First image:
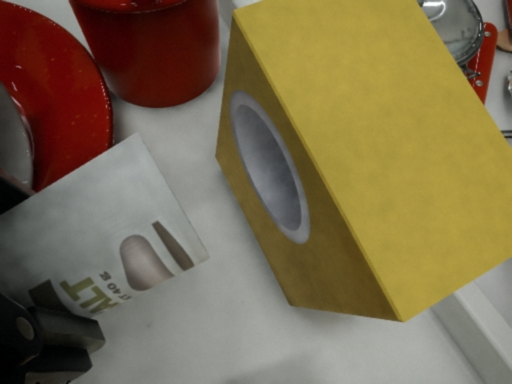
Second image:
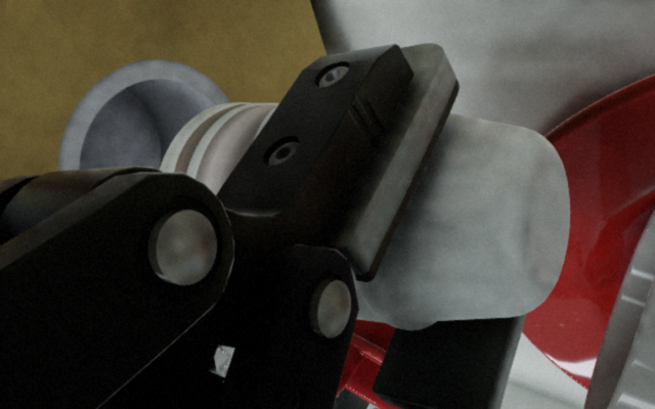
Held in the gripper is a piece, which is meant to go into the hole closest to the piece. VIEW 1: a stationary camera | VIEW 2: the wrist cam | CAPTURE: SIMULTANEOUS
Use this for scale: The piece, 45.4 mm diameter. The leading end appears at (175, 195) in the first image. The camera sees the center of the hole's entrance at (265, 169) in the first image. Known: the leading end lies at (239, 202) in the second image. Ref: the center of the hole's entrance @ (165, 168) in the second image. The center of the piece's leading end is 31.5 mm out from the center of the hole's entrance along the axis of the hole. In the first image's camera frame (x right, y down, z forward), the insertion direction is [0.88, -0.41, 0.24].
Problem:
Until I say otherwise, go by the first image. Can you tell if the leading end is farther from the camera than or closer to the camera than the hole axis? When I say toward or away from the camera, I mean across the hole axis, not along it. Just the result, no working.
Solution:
closer
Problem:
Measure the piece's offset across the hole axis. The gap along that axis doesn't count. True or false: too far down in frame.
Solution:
False
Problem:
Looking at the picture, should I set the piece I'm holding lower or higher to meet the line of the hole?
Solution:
lower
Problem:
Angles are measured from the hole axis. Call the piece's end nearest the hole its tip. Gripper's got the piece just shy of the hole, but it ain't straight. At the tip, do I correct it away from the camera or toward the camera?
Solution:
Away
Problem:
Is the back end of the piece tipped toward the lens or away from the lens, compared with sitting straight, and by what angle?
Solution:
Away from the lens, 2.8°
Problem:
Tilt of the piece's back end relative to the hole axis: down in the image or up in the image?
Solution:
down
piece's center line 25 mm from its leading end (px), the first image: (102, 235)
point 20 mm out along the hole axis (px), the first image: (212, 193)
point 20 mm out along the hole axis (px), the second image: (212, 177)
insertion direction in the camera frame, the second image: [-0.75, -0.15, 0.64]
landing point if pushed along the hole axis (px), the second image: (163, 185)
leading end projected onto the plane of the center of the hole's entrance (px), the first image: (262, 157)
